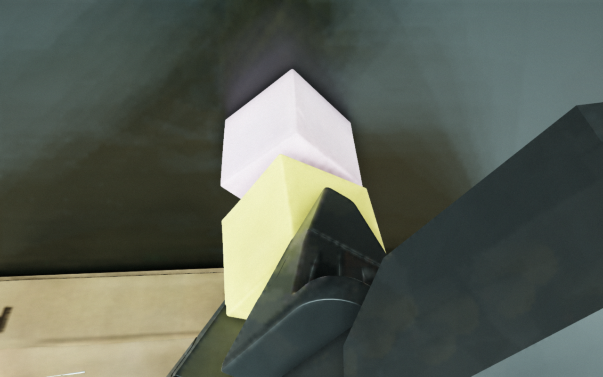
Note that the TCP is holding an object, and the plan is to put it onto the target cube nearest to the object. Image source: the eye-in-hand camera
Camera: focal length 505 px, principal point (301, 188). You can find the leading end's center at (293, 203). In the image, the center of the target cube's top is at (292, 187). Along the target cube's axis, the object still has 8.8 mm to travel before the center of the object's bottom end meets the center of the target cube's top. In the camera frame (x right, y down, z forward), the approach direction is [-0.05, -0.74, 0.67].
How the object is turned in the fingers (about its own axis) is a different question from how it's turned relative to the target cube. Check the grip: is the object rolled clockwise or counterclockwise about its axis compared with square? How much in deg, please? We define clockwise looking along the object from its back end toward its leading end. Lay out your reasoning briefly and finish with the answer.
Across its leading end, its midline runs from (248, 187) to (334, 218)
Square in the fingers, that would run from (247, 187) to (334, 218)
So it's rolled about 0°
=> 0°

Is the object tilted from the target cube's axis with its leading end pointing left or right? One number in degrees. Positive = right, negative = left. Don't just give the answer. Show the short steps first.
Leading end at (293, 203)
10 mm back along its center line: (297, 227)
If it were straight, that would be at (294, 227)
The difference has a component of 2.8 px right
At about 3.2 px/mm, that's 2.8 / 3.2 = 0.9 mm
Its back end leans asin(0.9 / 10) = 5° that way, so its leading end points left
=> -5

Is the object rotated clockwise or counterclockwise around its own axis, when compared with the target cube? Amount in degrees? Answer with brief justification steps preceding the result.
Across its leading end, its midline runs from (248, 187) to (334, 218)
Matched to the target cube, that would run from (256, 179) to (326, 224)
So it's rolled about 13° counterclockwise
=> counterclockwise, 13°

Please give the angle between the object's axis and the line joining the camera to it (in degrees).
50°

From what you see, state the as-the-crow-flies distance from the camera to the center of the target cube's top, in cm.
17.2 cm

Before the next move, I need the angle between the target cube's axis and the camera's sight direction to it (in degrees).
48°

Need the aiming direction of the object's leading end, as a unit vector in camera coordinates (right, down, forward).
[-0.14, -0.74, 0.66]

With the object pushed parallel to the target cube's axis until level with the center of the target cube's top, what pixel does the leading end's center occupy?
(292, 183)
